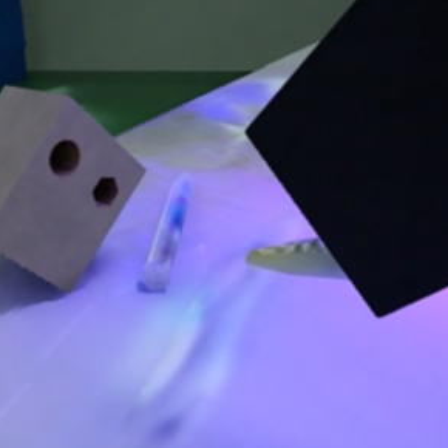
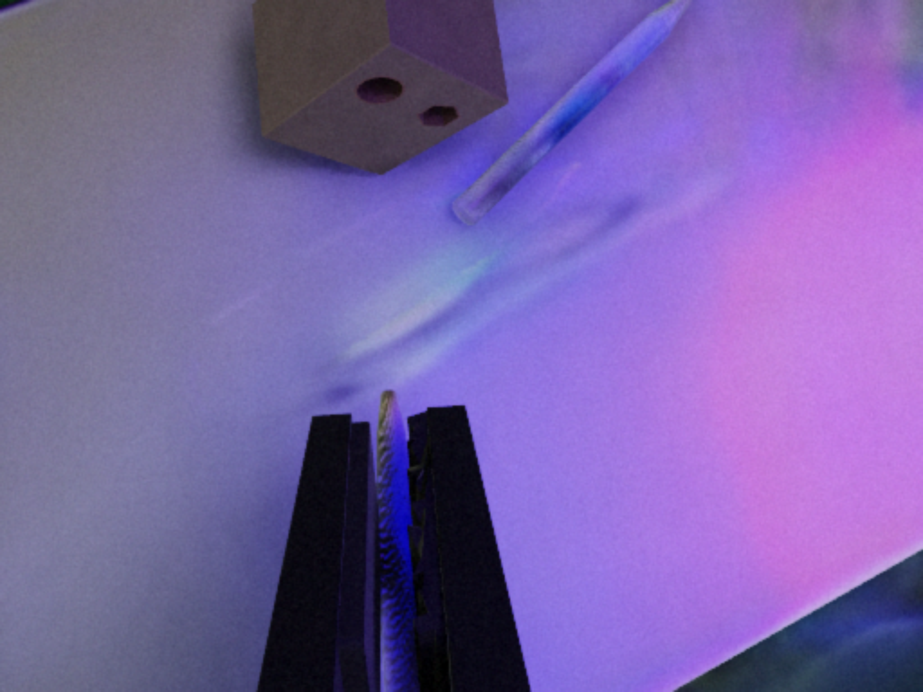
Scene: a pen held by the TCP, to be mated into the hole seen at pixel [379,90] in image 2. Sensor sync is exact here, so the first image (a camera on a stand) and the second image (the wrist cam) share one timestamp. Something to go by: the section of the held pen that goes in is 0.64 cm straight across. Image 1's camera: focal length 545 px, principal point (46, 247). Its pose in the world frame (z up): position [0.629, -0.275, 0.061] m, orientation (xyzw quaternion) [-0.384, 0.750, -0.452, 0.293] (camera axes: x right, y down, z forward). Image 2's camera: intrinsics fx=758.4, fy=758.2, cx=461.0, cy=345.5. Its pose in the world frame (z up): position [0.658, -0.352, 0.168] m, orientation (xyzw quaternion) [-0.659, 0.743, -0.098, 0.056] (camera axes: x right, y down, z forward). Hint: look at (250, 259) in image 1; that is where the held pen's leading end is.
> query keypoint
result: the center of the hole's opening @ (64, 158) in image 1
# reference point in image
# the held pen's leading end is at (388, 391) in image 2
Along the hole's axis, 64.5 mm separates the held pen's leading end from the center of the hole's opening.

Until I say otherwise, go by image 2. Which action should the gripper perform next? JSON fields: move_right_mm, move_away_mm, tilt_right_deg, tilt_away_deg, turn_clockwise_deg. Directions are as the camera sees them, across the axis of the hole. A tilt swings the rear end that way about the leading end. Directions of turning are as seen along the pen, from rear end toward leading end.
{"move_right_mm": 5.0, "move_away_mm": -4.9, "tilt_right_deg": 1, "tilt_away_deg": 22, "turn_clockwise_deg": 0}
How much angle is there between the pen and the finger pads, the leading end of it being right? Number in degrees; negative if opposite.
-1.2
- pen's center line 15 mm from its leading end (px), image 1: (328, 257)
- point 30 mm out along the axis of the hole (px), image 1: (139, 182)
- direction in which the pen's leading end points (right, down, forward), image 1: [-0.44, 0.04, 0.90]
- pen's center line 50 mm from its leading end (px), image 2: (405, 650)
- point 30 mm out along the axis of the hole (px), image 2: (394, 221)
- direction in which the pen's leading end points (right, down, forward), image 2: [-0.11, -0.82, 0.56]
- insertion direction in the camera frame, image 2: [-0.12, -0.97, 0.21]
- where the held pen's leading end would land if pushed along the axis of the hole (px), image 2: (358, 104)
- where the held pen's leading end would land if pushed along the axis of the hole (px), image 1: (50, 180)
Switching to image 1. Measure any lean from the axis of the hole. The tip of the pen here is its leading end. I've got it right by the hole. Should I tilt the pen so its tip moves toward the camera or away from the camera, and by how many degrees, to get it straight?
Tip toward the camera, 12.2°
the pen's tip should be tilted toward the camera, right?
yes
